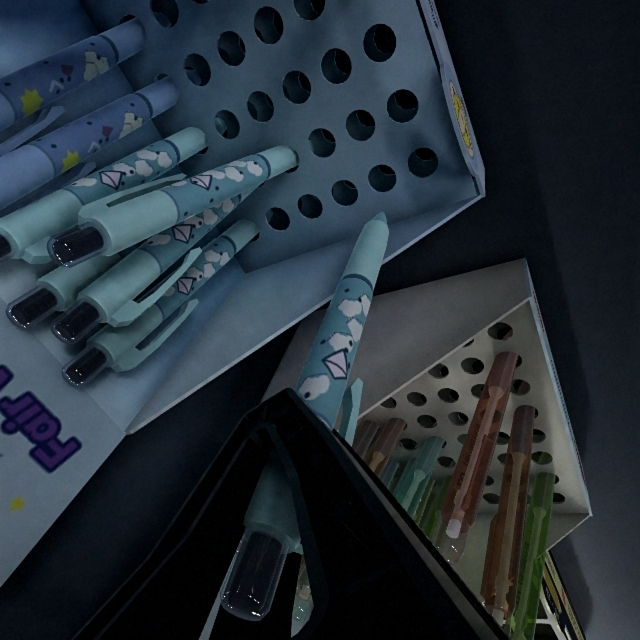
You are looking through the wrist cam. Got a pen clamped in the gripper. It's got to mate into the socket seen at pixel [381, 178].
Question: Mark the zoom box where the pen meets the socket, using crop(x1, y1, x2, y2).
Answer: crop(300, 120, 440, 260)
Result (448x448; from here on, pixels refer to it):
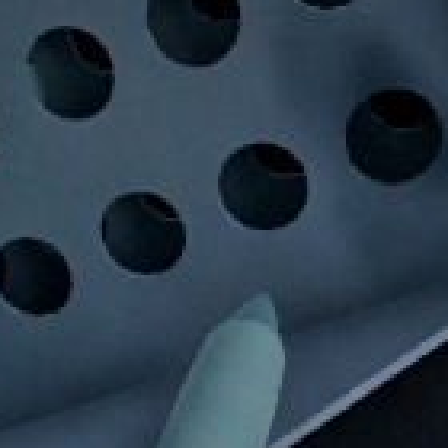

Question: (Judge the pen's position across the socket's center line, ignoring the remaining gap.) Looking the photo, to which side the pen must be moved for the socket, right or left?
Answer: Left

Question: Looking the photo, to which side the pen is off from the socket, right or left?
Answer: Right

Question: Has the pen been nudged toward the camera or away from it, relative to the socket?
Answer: Away from it

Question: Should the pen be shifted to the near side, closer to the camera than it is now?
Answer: Yes

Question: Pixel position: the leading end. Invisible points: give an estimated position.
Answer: [262, 302]

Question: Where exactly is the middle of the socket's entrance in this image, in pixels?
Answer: [262, 188]

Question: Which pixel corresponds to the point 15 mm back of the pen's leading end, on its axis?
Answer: [241, 362]

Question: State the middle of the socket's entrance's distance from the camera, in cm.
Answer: 19.9 cm

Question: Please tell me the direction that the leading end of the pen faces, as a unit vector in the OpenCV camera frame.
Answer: [0.26, -0.61, 0.75]

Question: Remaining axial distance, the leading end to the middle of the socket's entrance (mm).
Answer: 18 mm

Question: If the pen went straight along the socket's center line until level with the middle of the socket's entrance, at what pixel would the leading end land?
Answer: [284, 242]

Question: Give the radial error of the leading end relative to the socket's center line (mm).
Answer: 8
